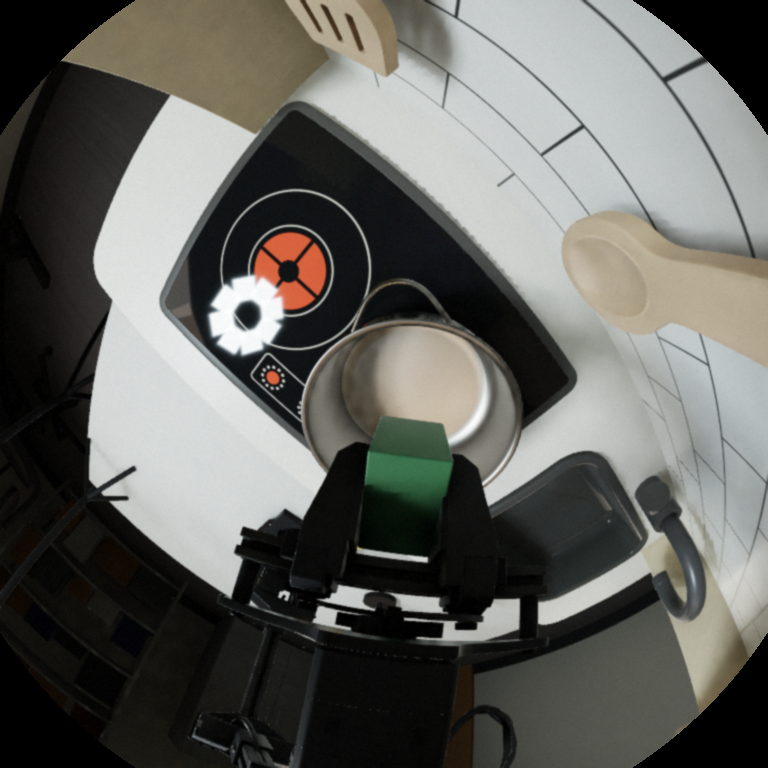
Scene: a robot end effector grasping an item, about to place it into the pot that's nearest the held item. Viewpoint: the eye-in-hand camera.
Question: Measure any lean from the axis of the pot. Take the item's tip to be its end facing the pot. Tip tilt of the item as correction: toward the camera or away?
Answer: As correction, the tip should be tilted 14° toward the camera.

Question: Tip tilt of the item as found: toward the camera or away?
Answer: As found, the tip is tilted 14° away from the camera.

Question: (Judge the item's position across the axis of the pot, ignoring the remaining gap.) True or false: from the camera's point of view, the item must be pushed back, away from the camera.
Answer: True

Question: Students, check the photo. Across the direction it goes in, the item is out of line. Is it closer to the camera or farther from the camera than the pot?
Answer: Closer
